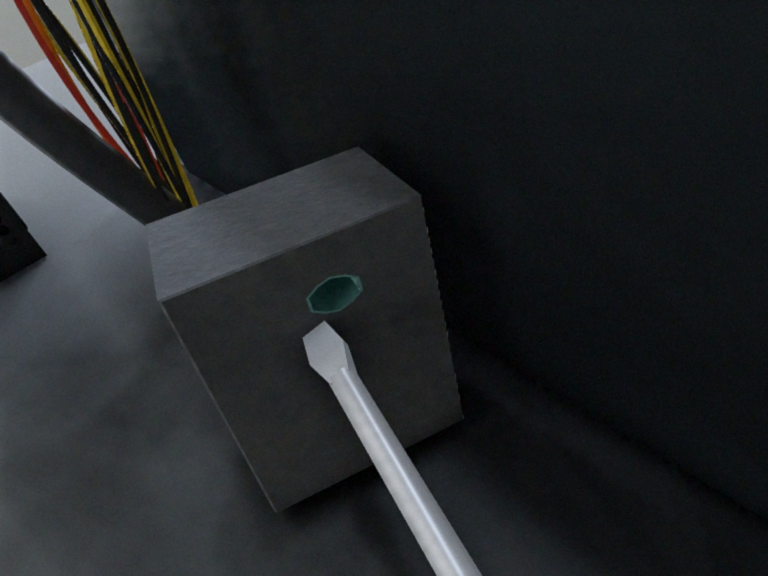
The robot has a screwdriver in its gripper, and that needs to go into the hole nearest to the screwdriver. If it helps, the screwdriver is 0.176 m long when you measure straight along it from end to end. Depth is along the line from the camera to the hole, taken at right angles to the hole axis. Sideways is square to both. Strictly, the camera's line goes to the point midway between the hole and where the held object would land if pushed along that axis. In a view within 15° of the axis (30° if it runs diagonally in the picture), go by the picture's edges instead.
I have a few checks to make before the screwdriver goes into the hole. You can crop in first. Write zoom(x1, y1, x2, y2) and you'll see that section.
zoom(180, 210, 430, 460)
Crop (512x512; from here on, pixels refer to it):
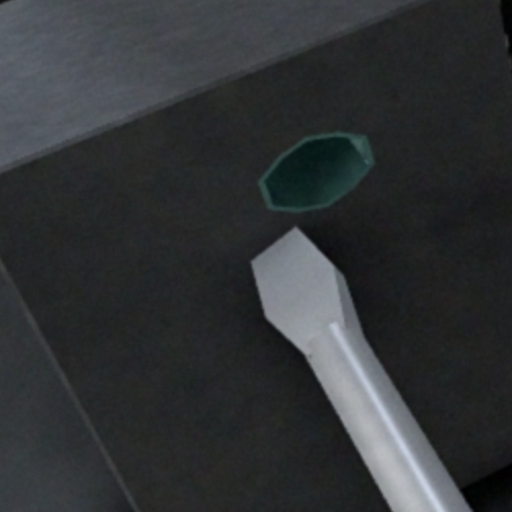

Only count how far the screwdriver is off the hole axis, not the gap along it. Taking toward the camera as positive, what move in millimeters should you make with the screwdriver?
4 mm

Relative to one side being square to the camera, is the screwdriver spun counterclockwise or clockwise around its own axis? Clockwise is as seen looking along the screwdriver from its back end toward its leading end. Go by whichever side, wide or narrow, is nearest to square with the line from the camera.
Counterclockwise

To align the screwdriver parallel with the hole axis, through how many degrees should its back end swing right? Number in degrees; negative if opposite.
-1

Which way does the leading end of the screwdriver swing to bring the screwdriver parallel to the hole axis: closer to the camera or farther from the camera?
Farther

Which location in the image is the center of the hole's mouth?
(317, 172)

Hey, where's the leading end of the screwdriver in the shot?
(275, 246)

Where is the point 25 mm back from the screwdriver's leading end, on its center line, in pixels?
(395, 449)

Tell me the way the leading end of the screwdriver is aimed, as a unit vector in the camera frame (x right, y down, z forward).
[-0.45, -0.58, 0.68]

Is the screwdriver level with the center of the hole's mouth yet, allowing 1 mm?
Yes

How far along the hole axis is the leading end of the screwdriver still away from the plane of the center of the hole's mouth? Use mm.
1 mm

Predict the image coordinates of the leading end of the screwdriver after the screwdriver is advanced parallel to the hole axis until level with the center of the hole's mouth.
(273, 243)

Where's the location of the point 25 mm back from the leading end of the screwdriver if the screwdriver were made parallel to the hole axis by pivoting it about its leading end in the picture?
(373, 422)
